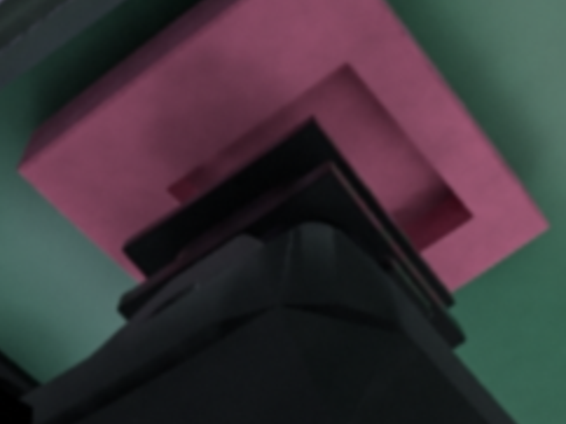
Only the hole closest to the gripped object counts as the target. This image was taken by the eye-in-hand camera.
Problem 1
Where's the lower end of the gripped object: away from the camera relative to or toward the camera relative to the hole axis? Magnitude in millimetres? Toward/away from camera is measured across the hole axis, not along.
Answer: 1 mm away

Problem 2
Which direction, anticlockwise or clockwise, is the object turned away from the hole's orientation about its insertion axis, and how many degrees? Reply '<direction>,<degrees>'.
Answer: clockwise,2

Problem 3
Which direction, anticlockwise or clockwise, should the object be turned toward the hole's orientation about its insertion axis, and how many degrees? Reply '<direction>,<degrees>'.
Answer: anticlockwise,2

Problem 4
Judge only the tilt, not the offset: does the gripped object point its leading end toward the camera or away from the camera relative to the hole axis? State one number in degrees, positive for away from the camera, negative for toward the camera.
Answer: 11

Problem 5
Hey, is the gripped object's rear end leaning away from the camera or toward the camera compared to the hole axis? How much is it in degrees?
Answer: 11° toward

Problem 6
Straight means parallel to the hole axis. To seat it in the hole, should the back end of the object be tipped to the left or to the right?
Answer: right

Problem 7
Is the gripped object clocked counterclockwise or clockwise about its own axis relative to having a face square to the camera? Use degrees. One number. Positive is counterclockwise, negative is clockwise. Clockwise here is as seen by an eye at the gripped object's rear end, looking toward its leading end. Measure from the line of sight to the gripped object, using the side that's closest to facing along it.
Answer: 34

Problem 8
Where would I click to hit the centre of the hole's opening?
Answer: (326, 206)

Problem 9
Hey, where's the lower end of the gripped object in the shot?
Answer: (291, 272)

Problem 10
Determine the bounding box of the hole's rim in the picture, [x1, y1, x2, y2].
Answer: [165, 60, 474, 322]

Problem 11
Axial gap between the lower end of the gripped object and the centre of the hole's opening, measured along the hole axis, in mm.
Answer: 17 mm

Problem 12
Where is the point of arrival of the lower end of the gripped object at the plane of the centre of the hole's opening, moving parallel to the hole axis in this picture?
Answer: (284, 216)
